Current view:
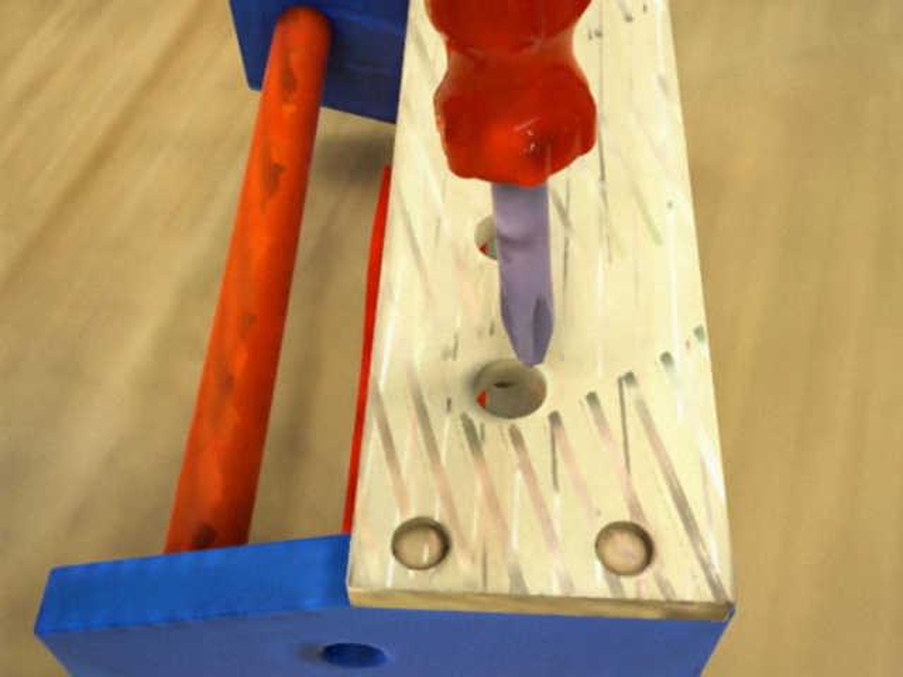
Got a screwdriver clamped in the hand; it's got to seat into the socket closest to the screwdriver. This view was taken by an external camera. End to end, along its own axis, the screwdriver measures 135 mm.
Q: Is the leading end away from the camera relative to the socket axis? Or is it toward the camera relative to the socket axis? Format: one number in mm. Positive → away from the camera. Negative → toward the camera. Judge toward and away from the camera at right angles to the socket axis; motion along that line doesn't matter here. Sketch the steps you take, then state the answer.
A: Leading end at [531, 360], socket at [510, 387]
Gap along the axis ≈ 9.4 mm
Pushed straight in, it lands at [529, 386]
Its miss has a component of 1.9 px away from the camera
Scale that way ≈ 4.13 px/mm
Offset = 1.9 / 4.13 = 0.5 mm
Answer: +0.5
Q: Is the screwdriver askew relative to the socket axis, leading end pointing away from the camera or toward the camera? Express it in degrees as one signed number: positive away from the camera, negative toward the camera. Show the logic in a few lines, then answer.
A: Leading end at [531, 360]
50 mm back along its center line: [517, 162]
If it were straight, that would be at [546, 181]
The difference has a component of 18.5 px away from the camera
At about 4.54 px/mm, that's 18.5 / 4.54 = 4.1 mm
Its upper end leans asin(4.1 / 50) = 5° that way, so its leading end points toward the camera
Answer: -5
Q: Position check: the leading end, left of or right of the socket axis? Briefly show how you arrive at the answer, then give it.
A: Leading end at [531, 360], socket at [510, 387]
Gap along the axis ≈ 9.4 mm
Pushed straight in, it lands at [529, 386]
Its miss has a component of 18.3 px right
Scale that way ≈ 4.94 px/mm
Offset = 18.3 / 4.94 = 3.7 mm
Answer: Right
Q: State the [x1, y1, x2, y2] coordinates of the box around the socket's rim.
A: [474, 357, 547, 418]
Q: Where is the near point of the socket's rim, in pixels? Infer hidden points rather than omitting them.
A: [508, 418]
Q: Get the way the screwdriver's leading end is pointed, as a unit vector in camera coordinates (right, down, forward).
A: [0.10, 0.65, 0.75]
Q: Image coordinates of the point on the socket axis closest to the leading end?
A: [512, 360]
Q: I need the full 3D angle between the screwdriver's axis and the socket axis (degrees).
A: 7 deg
